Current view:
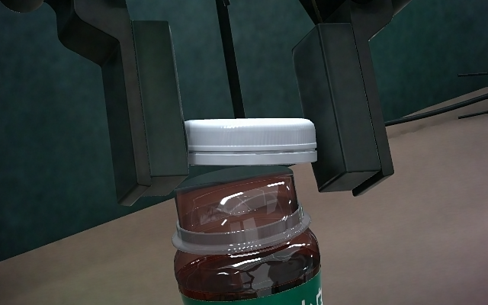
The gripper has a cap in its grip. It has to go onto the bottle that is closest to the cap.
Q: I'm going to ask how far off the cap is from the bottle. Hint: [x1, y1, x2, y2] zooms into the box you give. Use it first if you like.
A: [90, 35, 360, 305]
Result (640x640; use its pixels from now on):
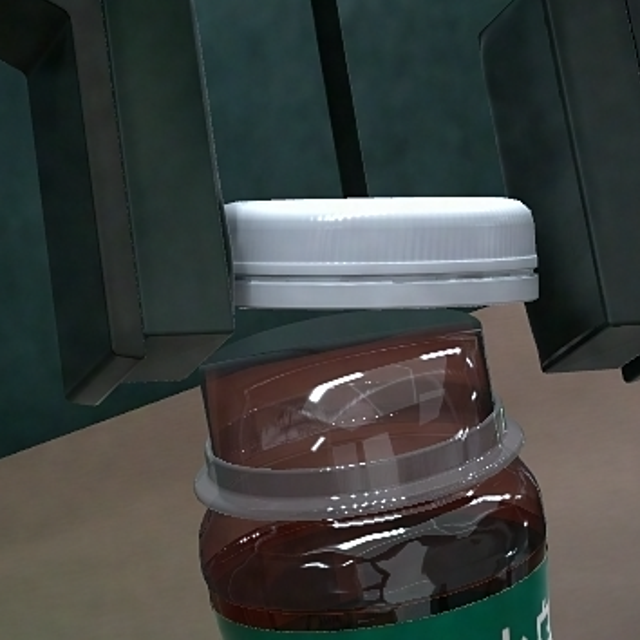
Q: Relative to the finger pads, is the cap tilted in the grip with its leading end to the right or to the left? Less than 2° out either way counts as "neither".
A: neither
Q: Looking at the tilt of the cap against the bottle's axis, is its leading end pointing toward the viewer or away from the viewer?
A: Toward
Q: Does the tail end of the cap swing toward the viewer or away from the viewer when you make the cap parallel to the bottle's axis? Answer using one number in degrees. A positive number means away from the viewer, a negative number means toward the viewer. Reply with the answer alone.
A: -11
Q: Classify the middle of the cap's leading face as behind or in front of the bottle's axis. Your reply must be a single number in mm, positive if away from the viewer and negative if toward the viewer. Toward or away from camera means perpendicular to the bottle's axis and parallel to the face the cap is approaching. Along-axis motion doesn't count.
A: -4.4
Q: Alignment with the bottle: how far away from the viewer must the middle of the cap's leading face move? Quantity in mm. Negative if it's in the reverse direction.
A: +4.4
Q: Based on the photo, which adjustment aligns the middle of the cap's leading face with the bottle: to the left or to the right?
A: Left
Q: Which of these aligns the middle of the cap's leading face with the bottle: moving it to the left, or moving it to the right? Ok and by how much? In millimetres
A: Left, 4.8 mm
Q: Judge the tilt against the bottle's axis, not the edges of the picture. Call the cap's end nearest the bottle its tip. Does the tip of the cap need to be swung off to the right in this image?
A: Yes.
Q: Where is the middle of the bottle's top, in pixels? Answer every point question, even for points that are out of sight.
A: [339, 347]
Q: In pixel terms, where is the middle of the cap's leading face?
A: [372, 301]
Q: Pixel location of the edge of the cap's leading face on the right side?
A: [538, 298]
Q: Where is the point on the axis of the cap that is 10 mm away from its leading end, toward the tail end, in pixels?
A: [370, 218]
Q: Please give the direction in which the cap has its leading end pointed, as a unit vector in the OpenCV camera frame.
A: [0.02, 1.00, 0.04]
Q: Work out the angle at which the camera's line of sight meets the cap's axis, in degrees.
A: 87°
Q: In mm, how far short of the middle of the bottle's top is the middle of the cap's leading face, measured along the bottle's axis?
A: 6.1 mm
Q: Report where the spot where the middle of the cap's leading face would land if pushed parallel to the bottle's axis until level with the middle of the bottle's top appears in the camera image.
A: [379, 349]
